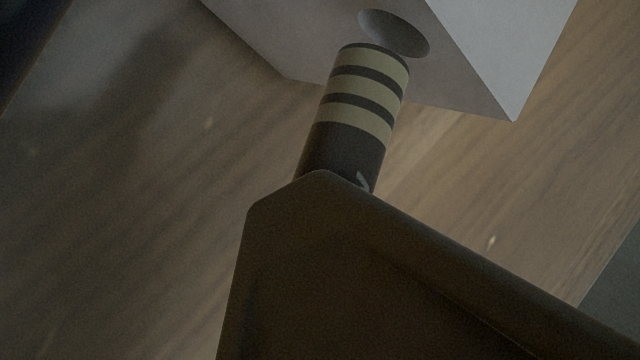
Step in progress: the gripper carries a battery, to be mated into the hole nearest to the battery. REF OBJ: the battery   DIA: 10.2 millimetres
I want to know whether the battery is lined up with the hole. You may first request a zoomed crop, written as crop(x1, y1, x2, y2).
crop(250, 0, 500, 250)
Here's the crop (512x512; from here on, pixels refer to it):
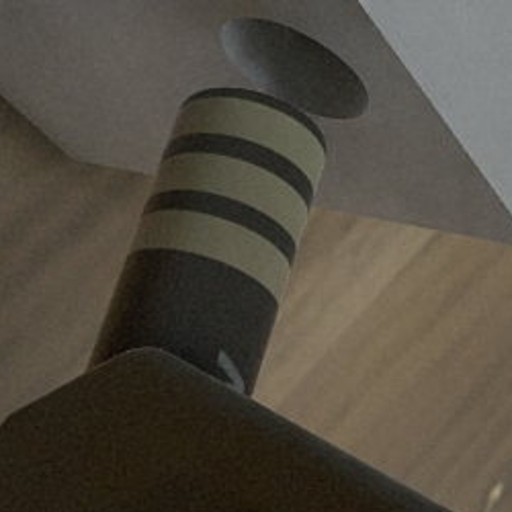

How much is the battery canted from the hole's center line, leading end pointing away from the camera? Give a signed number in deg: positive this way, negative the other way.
9

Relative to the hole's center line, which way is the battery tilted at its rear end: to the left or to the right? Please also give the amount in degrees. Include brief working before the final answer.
Leading end at [257, 116]
10 mm back along its center line: [213, 248]
If it were straight, that would be at [185, 245]
The difference has a component of 26.3 px to the right
At about 15.57 px/mm, that's 26.3 / 15.57 = 1.7 mm
Its rear end leans asin(1.7 / 10) = 10° that way, so its leading end points to the left
Final answer: Right, 10 deg

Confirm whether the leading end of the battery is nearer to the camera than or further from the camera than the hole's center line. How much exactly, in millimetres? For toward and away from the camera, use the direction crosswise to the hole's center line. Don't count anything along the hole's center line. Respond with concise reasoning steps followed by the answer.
Leading end at [257, 116], hole at [293, 70]
Gap along the axis ≈ 5.0 mm
Pushed straight in, it lands at [293, 53]
Its miss has a component of 14.2 px nearer to the camera
Scale that way ≈ 6.26 px/mm
Offset = 14.2 / 6.26 = 2.3 mm
Final answer: Nearer, 2.3 mm

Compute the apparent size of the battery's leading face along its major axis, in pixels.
154 px

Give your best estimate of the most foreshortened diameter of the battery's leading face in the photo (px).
79 px

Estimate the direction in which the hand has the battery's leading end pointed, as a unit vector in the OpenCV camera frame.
[0.31, -0.90, 0.30]
